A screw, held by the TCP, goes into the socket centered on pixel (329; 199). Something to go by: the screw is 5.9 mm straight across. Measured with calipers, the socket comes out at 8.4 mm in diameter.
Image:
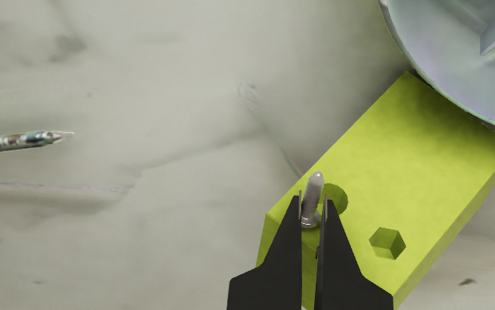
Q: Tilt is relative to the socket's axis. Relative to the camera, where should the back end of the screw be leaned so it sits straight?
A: Toward the camera
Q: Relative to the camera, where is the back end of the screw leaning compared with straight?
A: Away from the camera
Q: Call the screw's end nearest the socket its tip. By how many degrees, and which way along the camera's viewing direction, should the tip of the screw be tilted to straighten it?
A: 13° away from the camera
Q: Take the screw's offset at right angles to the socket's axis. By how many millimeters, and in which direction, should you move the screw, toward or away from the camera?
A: 7.8 mm away from the camera
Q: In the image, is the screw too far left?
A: Yes
